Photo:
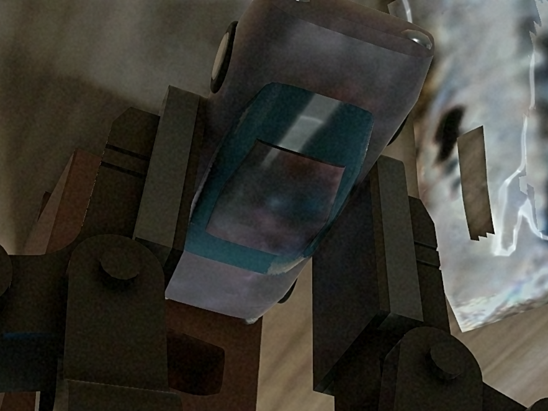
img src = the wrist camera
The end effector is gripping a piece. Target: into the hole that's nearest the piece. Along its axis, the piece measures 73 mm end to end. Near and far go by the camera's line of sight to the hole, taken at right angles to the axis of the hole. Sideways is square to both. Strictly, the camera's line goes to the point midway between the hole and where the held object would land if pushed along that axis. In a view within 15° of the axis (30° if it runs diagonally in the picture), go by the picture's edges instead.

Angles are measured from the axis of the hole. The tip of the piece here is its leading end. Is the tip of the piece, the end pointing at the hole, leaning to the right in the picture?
Yes

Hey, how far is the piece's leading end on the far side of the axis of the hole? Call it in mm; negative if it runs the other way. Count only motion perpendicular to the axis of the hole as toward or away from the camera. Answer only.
9

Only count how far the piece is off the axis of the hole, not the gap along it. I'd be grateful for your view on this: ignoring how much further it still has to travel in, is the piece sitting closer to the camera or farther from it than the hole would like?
farther

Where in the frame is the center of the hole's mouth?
x=159, y=353

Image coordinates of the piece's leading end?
x=198, y=302

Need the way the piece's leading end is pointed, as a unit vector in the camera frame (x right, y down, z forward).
[-0.28, 0.57, 0.78]

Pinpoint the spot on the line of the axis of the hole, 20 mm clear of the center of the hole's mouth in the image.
x=201, y=307

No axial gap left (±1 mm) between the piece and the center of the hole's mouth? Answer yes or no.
no

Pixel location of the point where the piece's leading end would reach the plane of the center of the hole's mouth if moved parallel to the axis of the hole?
x=176, y=326

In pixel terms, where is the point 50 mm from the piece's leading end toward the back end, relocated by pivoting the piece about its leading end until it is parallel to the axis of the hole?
x=338, y=149

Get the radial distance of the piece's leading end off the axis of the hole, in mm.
9 mm
